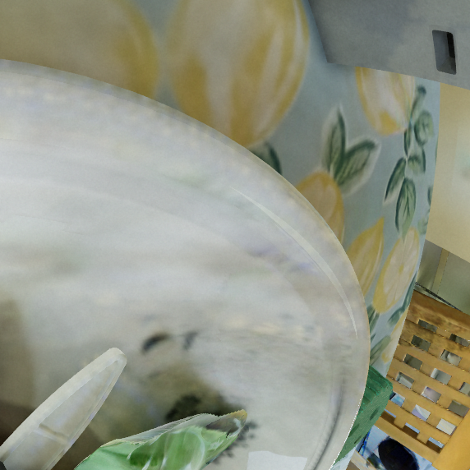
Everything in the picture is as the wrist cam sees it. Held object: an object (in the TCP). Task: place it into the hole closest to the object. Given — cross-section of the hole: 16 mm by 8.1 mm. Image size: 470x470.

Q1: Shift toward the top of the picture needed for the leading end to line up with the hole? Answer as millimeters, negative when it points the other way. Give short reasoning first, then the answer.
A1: Leading end at (121, 351), hole at (444, 52)
Gap along the axis ≈ 143.0 mm
Pushed straight in, it lands at (445, 51)
Its miss has a component of 0.6 px toward the top of the picture
Scale that way ≈ 2.17 px/mm
Offset = 0.6 / 2.17 = 0.3 mm
Answer: -0.3
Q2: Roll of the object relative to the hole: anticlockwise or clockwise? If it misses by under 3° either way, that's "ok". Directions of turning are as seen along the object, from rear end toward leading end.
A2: anticlockwise
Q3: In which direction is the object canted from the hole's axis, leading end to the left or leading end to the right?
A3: left
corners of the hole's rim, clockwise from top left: (431, 29), (452, 32), (456, 75), (436, 70)
